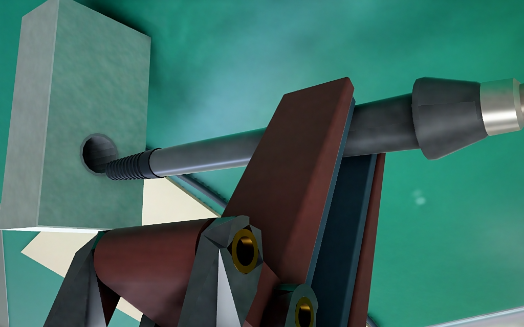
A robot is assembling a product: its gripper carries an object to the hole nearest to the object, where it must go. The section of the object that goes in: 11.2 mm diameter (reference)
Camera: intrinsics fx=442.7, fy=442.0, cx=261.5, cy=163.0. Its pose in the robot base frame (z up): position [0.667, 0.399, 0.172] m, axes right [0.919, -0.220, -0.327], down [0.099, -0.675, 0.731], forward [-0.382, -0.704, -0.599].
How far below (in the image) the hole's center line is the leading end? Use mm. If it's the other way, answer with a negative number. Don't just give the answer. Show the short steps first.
Leading end at [112, 170], hole at [99, 154]
Gap along the axis ≈ 14.2 mm
Pushed straight in, it lands at [93, 174]
Its miss has a component of 18.0 px toward the bottom of the picture
Scale that way ≈ 2.21 px/mm
Offset = 18.0 / 2.21 = 8.1 mm
=> 8.1

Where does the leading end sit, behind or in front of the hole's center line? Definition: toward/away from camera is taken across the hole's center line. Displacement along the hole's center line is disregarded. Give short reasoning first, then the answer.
Leading end at [112, 170], hole at [99, 154]
Gap along the axis ≈ 14.2 mm
Pushed straight in, it lands at [93, 174]
Its miss has a component of 10.5 px toward the viewer
Scale that way ≈ 1.94 px/mm
Offset = 10.5 / 1.94 = 5.4 mm
=> in front

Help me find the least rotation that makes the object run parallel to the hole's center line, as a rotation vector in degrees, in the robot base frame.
[0, 1, 0]

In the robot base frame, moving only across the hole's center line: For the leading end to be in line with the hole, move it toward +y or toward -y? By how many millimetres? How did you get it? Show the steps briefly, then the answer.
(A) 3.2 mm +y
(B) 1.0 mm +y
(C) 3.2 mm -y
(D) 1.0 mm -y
Move toward the bottom of the picture ≈ -8.2 mm, along [0.25, -0.76, 0.60]
Move away from the viewer ≈ 5.4 mm, along [0.19, -0.57, -0.80]
y: -8.2 × -0.76 + 5.4 × -0.57 = 3.2 mm
=> A

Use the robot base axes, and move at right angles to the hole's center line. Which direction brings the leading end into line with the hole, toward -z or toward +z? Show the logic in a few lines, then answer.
Move toward the bottom of the picture ≈ -8.2 mm, along [0.25, -0.76, 0.60]
Move away from the viewer ≈ 5.4 mm, along [0.19, -0.57, -0.80]
z: -8.2 × 0.6 + 5.4 × -0.8 = -9.2 mm
=> -z

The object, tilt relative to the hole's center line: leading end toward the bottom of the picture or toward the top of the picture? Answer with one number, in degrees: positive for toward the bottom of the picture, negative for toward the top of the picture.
-1

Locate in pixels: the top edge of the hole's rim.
[95, 136]

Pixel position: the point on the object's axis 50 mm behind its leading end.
[195, 157]

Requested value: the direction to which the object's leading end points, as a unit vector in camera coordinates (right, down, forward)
[-0.80, 0.11, 0.59]

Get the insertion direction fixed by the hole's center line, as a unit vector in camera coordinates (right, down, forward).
[-0.80, 0.12, 0.59]

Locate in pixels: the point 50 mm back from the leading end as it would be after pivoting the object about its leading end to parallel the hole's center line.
[195, 155]
